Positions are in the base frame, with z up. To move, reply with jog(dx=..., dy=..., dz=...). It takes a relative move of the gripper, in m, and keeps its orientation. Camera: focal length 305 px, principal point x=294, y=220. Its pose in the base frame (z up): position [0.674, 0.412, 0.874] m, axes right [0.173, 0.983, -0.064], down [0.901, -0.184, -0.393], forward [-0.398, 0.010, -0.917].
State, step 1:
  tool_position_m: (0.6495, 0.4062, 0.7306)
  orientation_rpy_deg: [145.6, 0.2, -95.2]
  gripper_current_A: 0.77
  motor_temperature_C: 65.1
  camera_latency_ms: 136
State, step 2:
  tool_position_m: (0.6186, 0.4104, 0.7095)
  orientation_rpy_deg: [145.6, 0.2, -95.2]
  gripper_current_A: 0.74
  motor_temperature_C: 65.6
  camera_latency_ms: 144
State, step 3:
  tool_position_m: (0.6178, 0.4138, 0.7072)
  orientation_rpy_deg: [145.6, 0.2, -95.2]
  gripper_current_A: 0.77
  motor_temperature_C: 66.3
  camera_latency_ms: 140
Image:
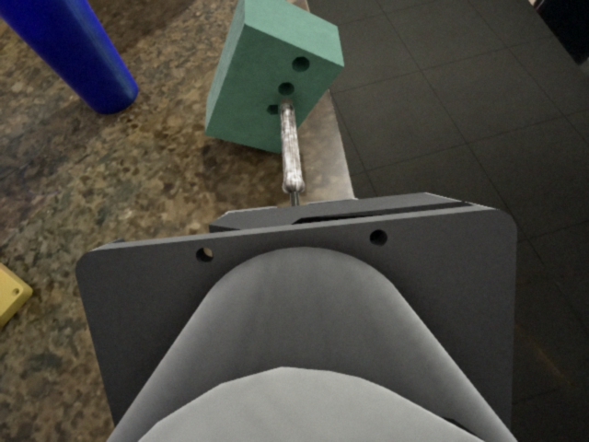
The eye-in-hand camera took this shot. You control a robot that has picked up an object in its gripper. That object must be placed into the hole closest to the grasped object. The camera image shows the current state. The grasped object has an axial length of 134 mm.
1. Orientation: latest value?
[145.6, 0.2, -95.2]
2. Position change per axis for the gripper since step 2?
(-0.0008, 0.0034, -0.0023)
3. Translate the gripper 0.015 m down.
jog(dx=0.0000, dy=0.0000, dz=-0.0150)
